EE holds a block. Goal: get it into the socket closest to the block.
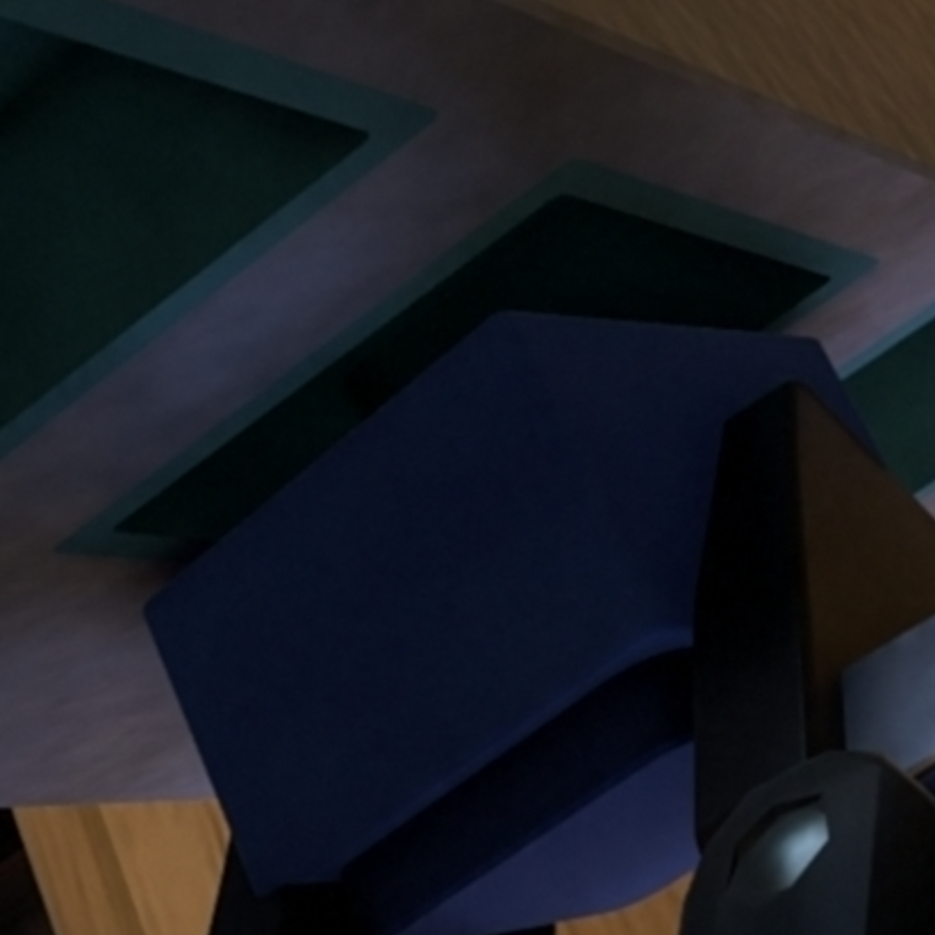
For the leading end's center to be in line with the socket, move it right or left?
right
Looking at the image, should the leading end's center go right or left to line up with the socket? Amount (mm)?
1.9 mm right
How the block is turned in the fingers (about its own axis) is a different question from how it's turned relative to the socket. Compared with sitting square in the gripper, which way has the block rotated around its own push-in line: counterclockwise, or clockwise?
It has rotated counterclockwise, by 9 degrees.
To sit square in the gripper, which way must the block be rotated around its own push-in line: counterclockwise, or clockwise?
It must be rotated clockwise, by 9 degrees.
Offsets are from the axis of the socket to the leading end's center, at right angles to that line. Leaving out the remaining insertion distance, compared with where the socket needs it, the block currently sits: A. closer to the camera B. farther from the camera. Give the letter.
B
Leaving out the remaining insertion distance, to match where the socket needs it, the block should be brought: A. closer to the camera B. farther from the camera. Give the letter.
A
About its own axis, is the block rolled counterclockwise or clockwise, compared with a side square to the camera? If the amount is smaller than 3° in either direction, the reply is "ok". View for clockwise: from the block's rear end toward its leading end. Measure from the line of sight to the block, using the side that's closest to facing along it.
counterclockwise
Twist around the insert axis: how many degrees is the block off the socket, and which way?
8°, counterclockwise
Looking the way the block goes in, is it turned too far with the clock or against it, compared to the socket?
Against it
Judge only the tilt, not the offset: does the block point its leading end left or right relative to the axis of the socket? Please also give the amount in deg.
1° right
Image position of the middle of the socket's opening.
(487, 399)
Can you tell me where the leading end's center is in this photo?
(485, 467)
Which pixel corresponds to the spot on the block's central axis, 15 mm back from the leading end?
(591, 691)
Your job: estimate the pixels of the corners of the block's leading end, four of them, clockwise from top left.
(133, 606), (498, 305), (820, 333), (475, 593)
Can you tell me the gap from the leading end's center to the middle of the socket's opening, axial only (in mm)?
1.4
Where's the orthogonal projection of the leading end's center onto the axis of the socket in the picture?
(498, 420)
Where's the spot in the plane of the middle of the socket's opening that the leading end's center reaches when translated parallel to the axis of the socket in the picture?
(475, 446)
